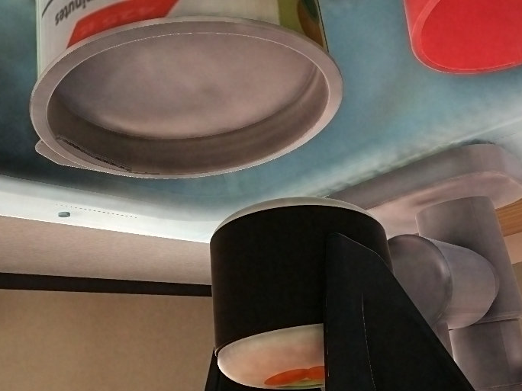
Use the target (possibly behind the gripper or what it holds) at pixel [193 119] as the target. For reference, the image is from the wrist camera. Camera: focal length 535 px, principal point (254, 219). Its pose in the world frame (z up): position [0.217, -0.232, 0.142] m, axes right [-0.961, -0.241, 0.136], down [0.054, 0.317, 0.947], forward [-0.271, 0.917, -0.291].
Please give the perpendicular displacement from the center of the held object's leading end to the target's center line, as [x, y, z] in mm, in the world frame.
[19.8, 0.8, 0.0]
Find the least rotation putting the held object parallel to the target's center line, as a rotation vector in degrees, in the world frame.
[-10, -5, 0]
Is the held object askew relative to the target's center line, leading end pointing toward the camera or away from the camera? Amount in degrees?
Away, 11°
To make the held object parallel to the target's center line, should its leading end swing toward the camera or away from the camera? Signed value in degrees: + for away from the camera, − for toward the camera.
-11
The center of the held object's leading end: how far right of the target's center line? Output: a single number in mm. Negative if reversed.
19.3
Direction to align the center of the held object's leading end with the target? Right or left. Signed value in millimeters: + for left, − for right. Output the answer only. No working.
19.3
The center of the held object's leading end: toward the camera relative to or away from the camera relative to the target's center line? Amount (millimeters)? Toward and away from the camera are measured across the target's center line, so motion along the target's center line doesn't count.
Away, 4.7 mm
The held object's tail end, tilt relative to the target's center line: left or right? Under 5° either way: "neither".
neither
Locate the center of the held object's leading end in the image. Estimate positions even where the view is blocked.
(297, 223)
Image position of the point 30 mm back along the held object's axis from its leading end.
(316, 364)
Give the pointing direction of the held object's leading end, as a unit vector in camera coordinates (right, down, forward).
[-0.09, -0.88, 0.46]
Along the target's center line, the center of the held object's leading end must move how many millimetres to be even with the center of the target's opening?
25.7 mm
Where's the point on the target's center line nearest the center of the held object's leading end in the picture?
(205, 230)
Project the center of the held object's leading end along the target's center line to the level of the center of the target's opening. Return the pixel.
(279, 117)
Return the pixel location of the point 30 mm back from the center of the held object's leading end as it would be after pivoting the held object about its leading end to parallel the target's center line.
(320, 366)
